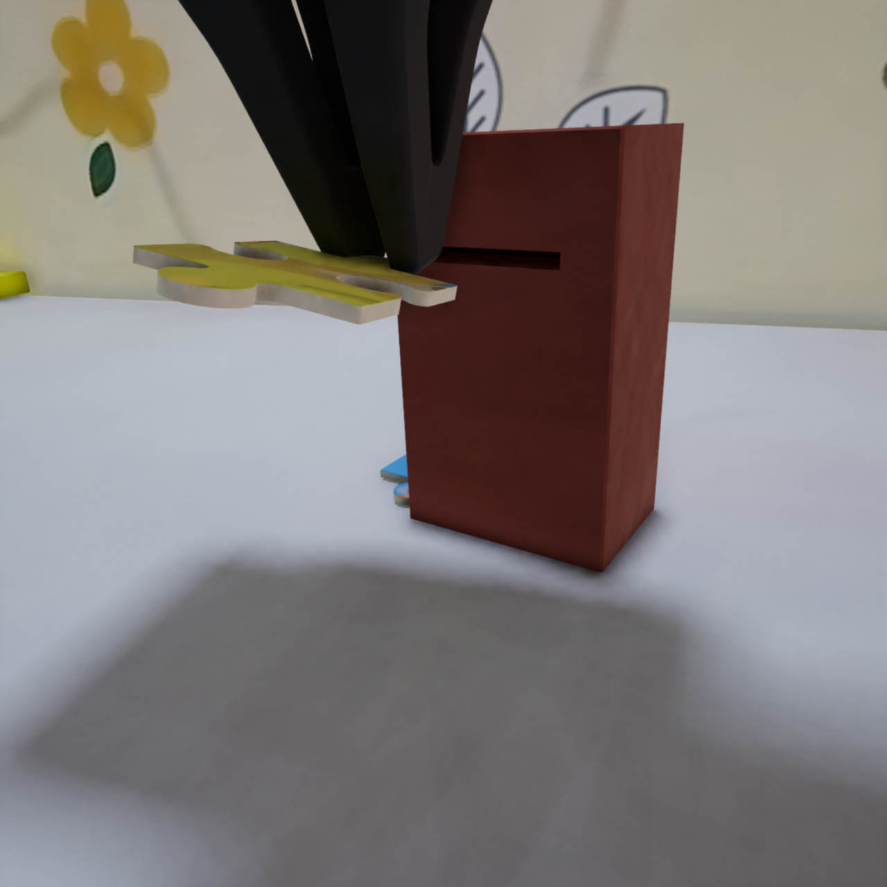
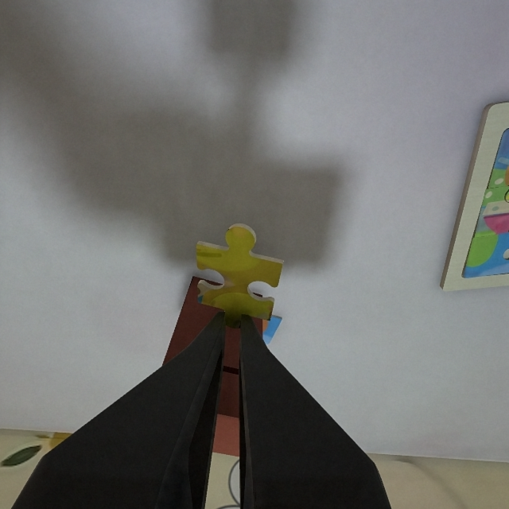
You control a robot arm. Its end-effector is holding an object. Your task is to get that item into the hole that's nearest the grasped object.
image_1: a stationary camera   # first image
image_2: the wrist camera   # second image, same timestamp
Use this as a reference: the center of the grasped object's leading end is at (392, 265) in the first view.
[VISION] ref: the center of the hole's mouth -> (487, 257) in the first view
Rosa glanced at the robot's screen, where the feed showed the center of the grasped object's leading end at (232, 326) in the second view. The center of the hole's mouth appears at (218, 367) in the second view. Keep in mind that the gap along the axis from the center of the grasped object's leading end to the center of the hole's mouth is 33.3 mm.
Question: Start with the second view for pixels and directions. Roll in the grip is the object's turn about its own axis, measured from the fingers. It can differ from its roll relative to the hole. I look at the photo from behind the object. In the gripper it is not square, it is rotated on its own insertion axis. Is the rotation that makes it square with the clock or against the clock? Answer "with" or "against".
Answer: against
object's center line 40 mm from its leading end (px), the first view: (237, 283)
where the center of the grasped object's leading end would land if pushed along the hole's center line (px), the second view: (213, 373)
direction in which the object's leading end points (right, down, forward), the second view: [-0.10, 0.77, 0.63]

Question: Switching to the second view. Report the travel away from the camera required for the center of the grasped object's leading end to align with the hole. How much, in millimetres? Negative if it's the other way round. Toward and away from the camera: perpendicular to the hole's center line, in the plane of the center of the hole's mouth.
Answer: +4.2

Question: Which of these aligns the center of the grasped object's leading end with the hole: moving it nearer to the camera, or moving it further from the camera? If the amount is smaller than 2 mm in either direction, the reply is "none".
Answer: further
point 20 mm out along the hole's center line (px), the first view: (429, 274)
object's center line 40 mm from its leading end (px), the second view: (239, 250)

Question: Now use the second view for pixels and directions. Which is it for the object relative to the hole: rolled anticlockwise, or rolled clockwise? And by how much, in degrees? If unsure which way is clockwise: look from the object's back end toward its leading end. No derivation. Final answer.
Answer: clockwise, 10°
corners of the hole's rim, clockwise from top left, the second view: (188, 357), (248, 371), (248, 377), (187, 363)
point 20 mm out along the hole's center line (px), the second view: (230, 341)
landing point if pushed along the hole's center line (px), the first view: (497, 237)

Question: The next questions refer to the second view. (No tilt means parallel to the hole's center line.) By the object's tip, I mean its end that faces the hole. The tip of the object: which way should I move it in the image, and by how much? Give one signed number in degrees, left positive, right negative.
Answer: 11°
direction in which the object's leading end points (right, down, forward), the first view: [0.35, -0.26, 0.90]
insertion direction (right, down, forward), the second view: [-0.32, 0.80, 0.51]

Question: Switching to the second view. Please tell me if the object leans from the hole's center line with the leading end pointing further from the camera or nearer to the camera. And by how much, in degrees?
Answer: further, 9°

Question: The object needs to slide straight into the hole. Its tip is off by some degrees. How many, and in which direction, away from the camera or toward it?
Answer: 9 degrees, away from the camera.

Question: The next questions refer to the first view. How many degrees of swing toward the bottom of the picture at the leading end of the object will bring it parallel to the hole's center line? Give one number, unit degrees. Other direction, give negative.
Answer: -3

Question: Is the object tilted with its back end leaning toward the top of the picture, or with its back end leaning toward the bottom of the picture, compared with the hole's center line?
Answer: up

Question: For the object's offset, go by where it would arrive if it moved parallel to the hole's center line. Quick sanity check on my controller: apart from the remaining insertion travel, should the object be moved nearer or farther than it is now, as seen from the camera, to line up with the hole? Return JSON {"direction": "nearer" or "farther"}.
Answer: {"direction": "farther"}

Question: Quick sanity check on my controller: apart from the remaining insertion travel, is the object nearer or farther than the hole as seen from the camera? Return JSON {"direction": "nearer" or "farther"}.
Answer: {"direction": "nearer"}
